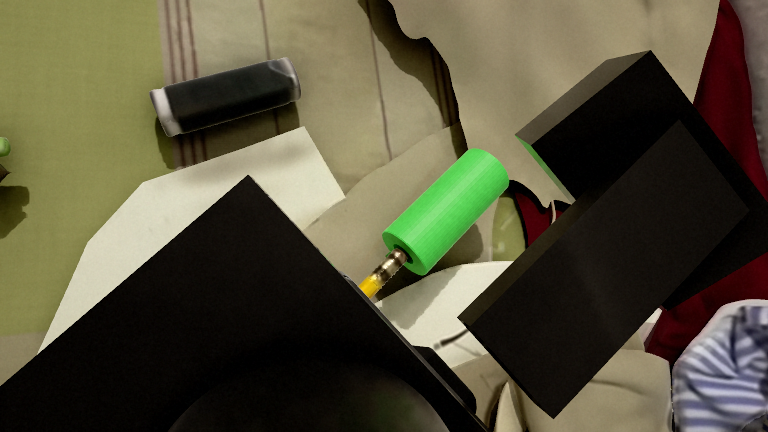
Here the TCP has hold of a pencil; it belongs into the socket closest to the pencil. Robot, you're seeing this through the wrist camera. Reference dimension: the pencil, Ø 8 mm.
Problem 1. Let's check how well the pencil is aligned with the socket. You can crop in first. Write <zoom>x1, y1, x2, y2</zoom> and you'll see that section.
<zoom>340, 210, 440, 310</zoom>
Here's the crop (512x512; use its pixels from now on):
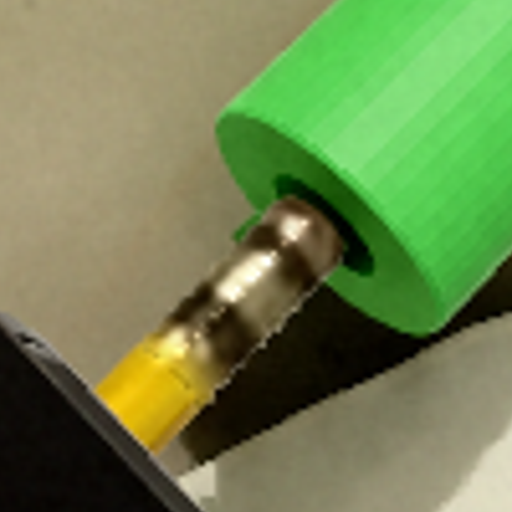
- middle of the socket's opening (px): (323,225)
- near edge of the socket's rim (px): (338,210)
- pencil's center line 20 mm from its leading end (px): (159,386)
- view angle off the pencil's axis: 72 deg
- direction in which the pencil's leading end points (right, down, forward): [0.67, -0.65, 0.35]
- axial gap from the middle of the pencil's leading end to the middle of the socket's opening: 2.7 mm
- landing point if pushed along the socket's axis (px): (335,204)
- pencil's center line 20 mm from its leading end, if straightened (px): (156,385)

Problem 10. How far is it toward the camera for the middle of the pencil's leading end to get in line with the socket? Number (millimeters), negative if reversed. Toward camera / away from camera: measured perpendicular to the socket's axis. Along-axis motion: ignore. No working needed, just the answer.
-7.0

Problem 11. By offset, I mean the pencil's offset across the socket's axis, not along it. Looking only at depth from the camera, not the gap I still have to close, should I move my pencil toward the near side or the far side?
Toward the far side.

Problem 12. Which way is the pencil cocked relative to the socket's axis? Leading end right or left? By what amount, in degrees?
left, 1 deg
